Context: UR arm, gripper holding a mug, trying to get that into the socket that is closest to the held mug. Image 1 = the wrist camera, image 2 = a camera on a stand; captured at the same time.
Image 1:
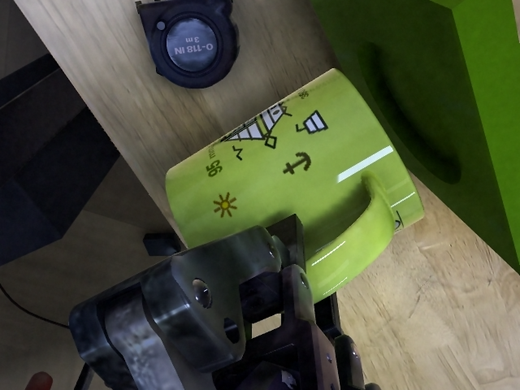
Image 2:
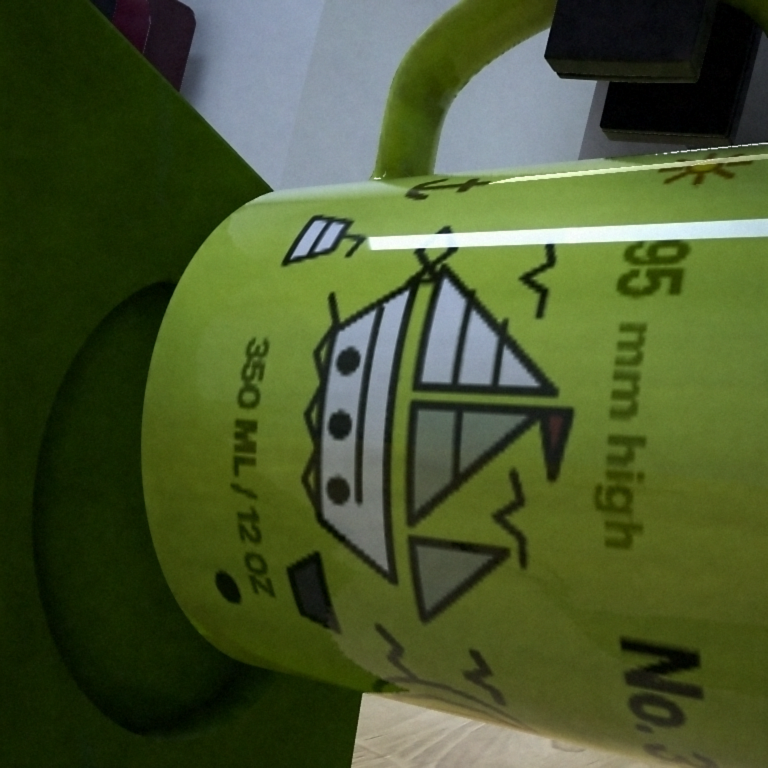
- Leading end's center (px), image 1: (377, 142)
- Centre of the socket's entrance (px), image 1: (405, 114)
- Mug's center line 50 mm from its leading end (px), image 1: (289, 194)
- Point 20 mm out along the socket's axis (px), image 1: (372, 136)
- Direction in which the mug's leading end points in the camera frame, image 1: [0.85, -0.51, -0.14]
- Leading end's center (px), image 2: (306, 426)
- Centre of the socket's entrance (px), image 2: (213, 501)
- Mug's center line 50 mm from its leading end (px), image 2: (575, 445)
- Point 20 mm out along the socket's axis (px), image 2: (301, 503)
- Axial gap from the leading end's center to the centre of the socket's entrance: 21.9 mm
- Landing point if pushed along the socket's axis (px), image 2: (210, 429)
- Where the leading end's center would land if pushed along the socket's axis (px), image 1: (416, 116)

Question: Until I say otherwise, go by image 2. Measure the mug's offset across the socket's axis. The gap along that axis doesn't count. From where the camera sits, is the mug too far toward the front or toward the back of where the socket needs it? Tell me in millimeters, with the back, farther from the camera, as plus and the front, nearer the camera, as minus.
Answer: -1.3 mm

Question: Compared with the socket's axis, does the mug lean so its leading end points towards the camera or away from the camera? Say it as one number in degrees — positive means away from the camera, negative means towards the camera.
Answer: 1

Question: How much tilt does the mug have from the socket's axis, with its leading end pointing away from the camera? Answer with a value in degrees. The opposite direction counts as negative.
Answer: 1

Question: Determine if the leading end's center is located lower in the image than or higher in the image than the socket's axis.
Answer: Higher

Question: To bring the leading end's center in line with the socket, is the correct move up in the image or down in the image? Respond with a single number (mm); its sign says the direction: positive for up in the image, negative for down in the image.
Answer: -13.8

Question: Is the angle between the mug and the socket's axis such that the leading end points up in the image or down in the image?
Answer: Up

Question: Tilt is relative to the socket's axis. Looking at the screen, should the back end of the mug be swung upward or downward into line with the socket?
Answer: upward

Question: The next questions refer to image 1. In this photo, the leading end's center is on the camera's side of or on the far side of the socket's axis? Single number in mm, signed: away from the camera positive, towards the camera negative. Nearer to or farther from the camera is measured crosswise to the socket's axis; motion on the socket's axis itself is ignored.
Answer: -13.3

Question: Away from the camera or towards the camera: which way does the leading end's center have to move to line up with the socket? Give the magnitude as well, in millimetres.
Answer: Away, 13.3 mm
